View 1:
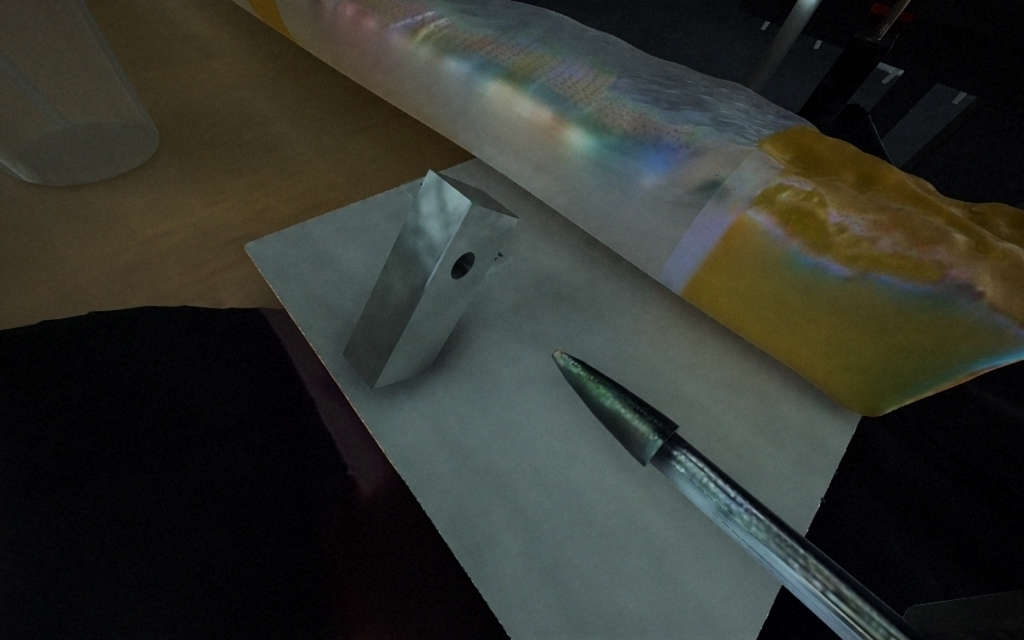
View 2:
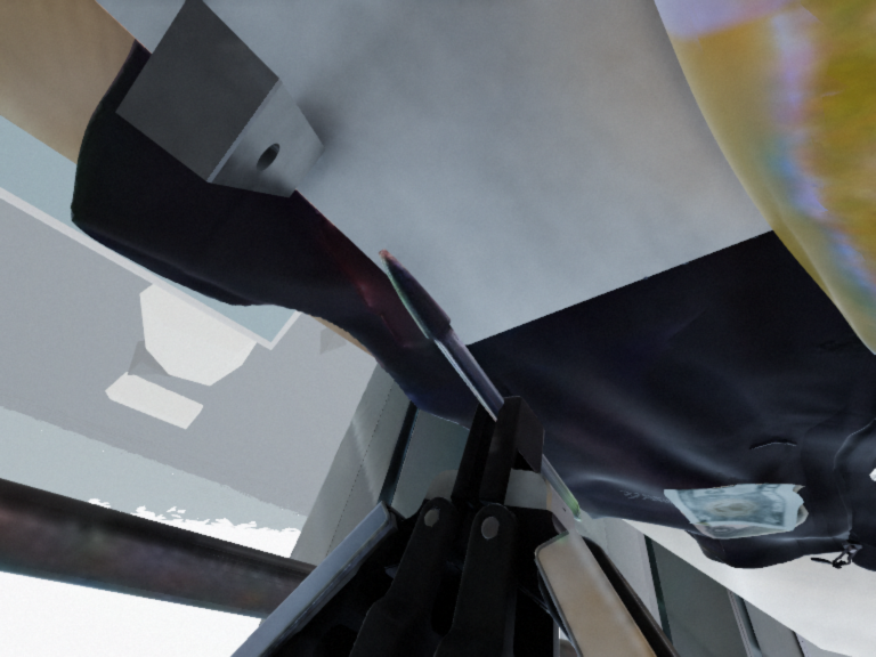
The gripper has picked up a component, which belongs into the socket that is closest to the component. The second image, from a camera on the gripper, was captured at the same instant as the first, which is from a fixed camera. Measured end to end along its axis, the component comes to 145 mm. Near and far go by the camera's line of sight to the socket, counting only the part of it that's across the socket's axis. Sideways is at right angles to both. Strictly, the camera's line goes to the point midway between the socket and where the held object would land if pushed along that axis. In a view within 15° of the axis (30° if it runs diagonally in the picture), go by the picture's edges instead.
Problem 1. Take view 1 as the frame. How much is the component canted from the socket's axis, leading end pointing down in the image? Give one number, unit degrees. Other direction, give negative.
1
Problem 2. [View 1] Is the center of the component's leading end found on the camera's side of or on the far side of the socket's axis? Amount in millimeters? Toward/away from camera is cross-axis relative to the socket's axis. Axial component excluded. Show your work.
View 1: leading end at x=554, y=353, socket at x=463, y=266
View 2: leading end at x=380, y=250, socket at x=268, y=157
Let g be the gap along the axis, d the offset away from view 1's camera, and s the offset downward in view 1
s ≈ 1.2 mm
In view 1 it looks 28.8 mm out along the axis: 0.86 g + 0.51 d = 28.8
In view 2 it looks -1.1 mm across the axis (down is positive): -0.95 d + 0.3 s = -1.1
Solving: g = 32.6 mm, d = 1.5 mm
So: 1.5 mm to the far side
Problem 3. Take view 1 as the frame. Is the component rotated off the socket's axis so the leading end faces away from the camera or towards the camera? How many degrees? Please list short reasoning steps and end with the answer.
If it were straight, the component would be seen about 79° from end-on
It's seen about 66° from end-on
Its tail end leans 79 - 66 = 13° towards the camera, so its leading end points away from the camera
So: 13° away
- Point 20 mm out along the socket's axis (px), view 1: x=518, y=314
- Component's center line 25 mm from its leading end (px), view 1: x=645, y=430
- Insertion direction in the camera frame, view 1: [-0.71, -0.63, 0.33]
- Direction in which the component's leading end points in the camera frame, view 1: [-0.64, -0.55, 0.54]
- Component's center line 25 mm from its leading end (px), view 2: x=431, y=317
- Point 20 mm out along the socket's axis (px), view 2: x=341, y=221
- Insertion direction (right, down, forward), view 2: [-0.70, -0.58, -0.41]
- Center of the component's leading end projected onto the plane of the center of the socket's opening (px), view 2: x=272, y=155
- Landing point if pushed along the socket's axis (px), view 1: x=462, y=271
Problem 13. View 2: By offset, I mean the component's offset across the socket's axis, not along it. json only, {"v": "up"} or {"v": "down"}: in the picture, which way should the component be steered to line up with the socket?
{"v": "down"}
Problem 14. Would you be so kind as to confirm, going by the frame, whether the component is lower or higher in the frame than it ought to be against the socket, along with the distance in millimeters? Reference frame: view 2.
Higher, 1.1 mm
